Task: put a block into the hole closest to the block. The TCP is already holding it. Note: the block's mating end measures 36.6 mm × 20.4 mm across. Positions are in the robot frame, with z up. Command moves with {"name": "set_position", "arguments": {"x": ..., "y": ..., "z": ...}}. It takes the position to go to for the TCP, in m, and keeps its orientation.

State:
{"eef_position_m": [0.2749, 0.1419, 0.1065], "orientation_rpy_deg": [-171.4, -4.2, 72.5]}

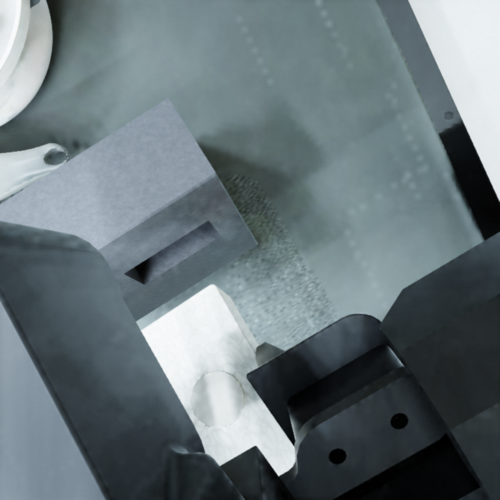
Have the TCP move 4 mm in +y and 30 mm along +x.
{"name": "set_position", "arguments": {"x": 0.3049, "y": 0.1459, "z": 0.1065}}
